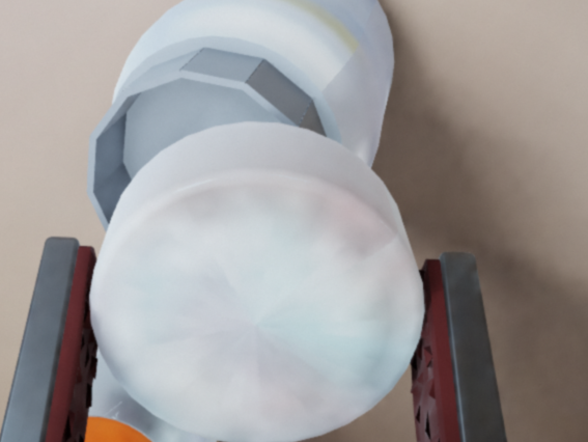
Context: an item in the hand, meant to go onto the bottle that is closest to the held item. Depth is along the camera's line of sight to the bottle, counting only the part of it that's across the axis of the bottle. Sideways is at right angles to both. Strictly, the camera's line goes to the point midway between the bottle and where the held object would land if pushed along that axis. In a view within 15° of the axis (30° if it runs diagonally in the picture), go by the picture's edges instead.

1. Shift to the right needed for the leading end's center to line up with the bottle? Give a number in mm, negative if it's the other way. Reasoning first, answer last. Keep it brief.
Leading end at (255, 256), bottle at (198, 190)
Gap along the axis ≈ 10.1 mm
Pushed straight on, it lands at (267, 230)
Its miss has a component of 79.7 px to the right
Scale that way ≈ 5.39 px/mm
Offset = 79.7 / 5.39 = 14.8 mm
=> -14.8
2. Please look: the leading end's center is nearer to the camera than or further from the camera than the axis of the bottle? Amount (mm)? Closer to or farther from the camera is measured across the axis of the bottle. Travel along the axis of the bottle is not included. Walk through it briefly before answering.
Leading end at (255, 256), bottle at (198, 190)
Gap along the axis ≈ 10.1 mm
Pushed straight on, it lands at (267, 230)
Its miss has a component of 1.0 px further from the camera
Scale that way ≈ 4.72 px/mm
Offset = 1.0 / 4.72 = 0.2 mm
=> 0.2 mm further
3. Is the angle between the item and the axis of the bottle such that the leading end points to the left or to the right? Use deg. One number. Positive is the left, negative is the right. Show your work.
Leading end at (255, 256)
10 mm back along its center line: (255, 288)
If it were straight, that would be at (242, 284)
The difference has a component of 12.9 px to the right
At about 6.12 px/mm, that's 12.9 / 6.12 = 2.1 mm
Its back end leans asin(2.1 / 10) = 12° that way, so its leading end points to the left
=> 12
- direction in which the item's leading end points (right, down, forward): [0.05, -0.47, 0.88]
